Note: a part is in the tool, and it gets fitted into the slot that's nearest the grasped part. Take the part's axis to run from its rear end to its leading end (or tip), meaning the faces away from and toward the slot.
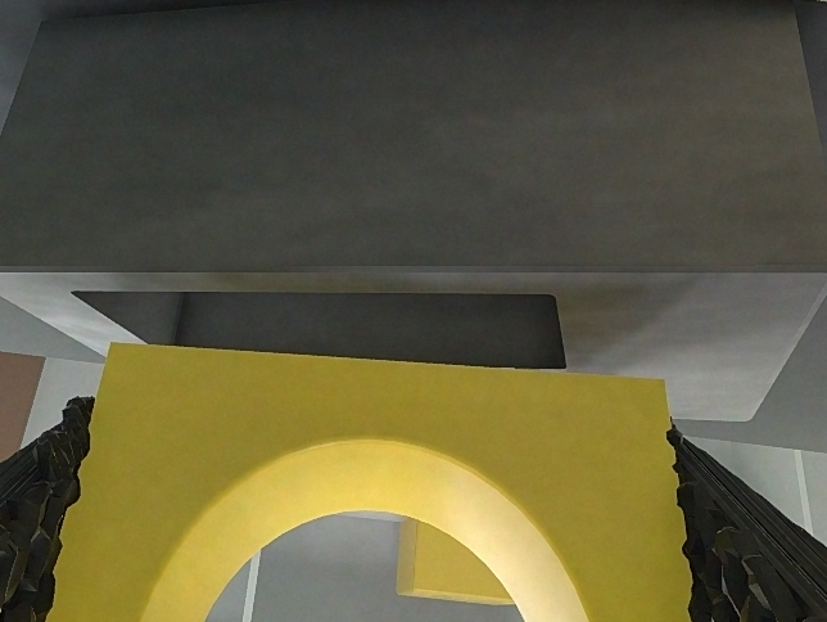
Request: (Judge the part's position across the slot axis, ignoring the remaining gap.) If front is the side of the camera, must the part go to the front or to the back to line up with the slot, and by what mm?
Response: To the back, 5.8 mm.
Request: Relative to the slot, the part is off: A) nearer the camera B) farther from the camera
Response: A
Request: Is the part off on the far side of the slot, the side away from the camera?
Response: No
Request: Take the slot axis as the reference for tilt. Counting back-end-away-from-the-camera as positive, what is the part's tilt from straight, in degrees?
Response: -7 degrees
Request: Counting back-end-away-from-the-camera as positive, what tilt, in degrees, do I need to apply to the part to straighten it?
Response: 7 degrees
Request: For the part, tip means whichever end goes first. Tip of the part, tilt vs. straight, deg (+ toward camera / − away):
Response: -7°
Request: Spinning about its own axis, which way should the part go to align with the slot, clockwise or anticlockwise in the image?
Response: It should go anticlockwise.
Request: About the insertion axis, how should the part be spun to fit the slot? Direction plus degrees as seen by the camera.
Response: CCW 14°
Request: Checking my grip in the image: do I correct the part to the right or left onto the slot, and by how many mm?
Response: Left, 7.5 mm
